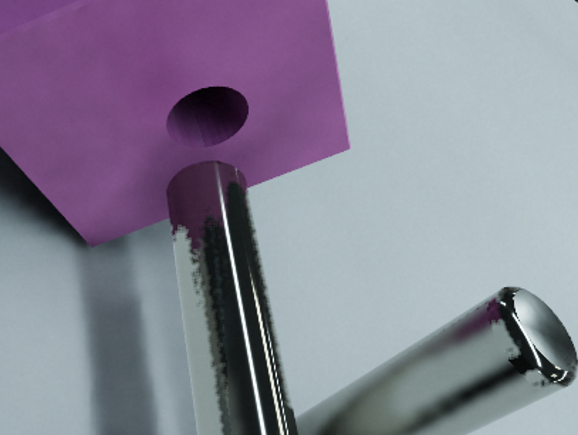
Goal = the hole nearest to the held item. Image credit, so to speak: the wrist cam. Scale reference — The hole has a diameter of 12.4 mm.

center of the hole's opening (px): (207, 118)
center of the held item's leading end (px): (205, 183)
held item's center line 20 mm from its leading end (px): (225, 302)
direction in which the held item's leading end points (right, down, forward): [-0.13, -0.85, 0.51]
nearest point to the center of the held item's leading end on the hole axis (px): (221, 160)
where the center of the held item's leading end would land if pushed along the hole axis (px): (192, 142)

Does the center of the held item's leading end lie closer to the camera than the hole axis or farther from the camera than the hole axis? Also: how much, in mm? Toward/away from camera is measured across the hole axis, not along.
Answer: 4 mm farther

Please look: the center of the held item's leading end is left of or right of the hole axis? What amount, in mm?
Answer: 3 mm left

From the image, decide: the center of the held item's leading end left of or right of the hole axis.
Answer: left

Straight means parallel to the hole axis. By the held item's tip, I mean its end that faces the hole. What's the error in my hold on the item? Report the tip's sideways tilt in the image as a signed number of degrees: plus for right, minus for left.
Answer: 6°

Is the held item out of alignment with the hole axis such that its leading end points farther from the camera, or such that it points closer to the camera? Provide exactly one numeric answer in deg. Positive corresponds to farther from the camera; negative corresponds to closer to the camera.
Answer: 3
